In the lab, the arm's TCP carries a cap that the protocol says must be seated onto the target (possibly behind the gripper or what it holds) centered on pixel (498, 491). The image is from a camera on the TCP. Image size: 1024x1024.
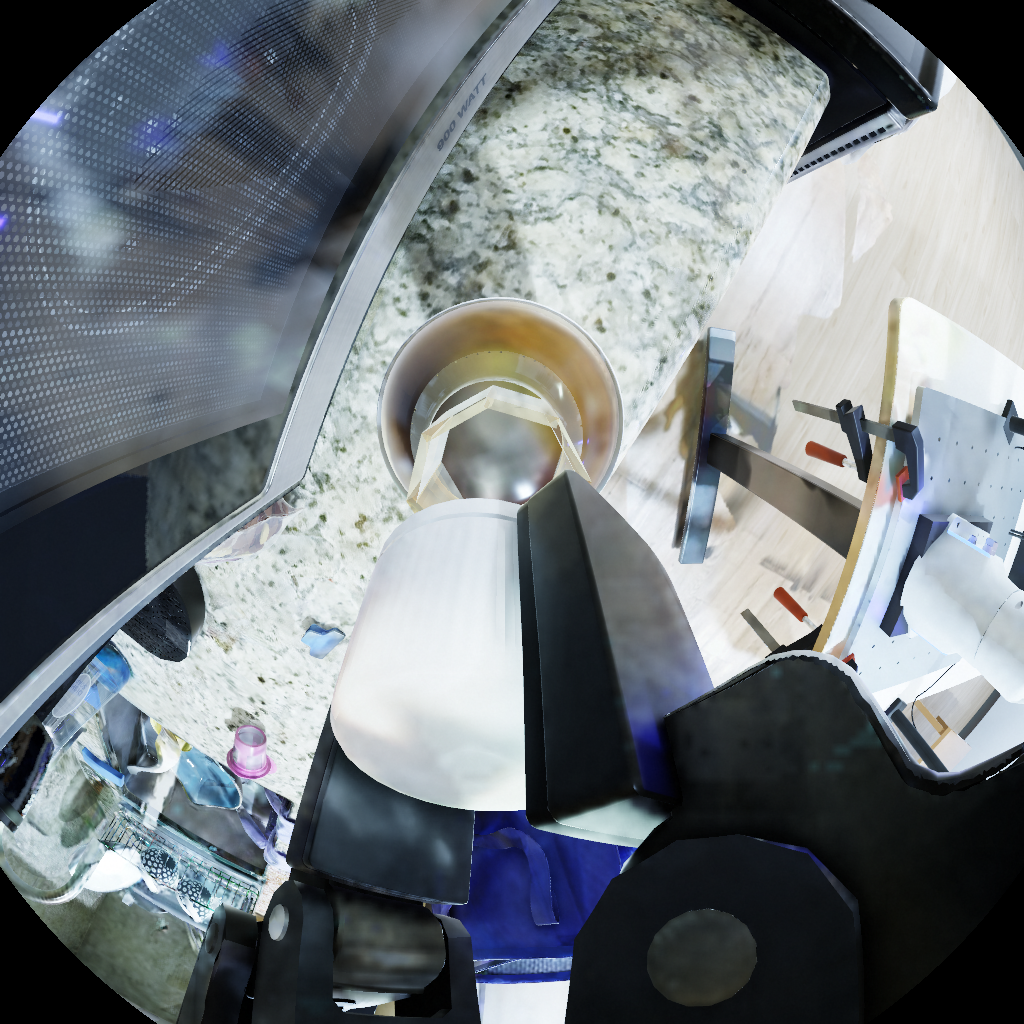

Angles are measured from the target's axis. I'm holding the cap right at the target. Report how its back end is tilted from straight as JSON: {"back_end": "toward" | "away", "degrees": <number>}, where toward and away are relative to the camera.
{"back_end": "away", "degrees": 9.0}
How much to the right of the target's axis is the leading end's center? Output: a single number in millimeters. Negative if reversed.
-0.5
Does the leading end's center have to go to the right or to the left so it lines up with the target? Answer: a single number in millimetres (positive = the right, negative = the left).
0.5
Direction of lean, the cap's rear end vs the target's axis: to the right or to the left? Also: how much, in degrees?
0.3° left
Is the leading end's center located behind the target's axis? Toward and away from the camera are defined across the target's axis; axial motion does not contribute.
yes
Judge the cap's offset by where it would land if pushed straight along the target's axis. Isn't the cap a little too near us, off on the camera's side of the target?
No
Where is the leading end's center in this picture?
(483, 596)
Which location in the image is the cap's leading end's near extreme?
(493, 498)
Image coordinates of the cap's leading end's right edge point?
(592, 605)
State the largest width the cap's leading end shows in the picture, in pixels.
219
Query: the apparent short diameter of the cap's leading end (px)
167
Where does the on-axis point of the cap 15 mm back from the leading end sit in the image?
(474, 682)
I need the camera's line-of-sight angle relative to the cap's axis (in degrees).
41.1
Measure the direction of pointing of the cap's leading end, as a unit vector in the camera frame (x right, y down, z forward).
[0.02, -0.49, 0.87]
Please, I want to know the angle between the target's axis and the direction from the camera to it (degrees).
18.1
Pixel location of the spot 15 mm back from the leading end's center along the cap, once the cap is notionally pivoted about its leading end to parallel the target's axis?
(476, 668)
